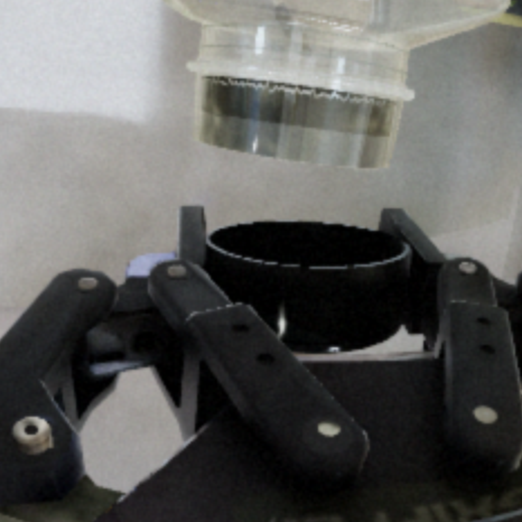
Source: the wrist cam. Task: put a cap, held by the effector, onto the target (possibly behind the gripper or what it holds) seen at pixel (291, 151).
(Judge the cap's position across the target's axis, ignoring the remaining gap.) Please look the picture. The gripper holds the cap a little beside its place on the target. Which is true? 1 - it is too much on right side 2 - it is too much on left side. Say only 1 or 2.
1

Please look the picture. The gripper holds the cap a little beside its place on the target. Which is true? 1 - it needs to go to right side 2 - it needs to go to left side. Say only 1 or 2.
2

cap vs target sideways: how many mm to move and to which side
7.5 mm, left

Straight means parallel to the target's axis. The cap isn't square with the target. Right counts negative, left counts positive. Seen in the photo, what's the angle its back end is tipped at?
-6°

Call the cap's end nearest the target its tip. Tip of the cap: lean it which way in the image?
Right
